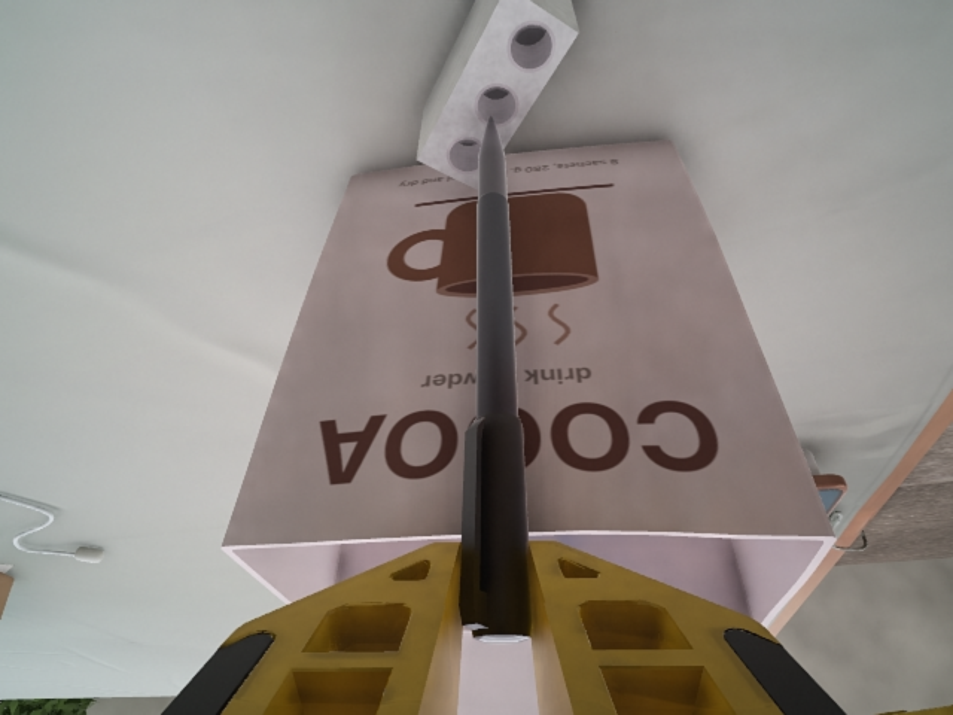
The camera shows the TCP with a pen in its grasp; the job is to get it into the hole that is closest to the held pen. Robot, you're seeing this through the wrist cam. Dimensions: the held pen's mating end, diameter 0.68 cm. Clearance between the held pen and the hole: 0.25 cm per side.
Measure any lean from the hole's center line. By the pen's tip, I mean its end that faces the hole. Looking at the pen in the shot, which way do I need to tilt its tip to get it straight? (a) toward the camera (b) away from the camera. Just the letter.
b
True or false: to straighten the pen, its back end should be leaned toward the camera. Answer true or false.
true
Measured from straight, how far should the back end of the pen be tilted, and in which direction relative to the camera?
4.6°, toward the camera
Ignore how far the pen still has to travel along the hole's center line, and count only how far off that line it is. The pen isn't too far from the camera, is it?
Yes, it is.
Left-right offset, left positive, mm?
1.8 mm
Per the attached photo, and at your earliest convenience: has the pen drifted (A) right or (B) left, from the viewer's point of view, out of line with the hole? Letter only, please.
B
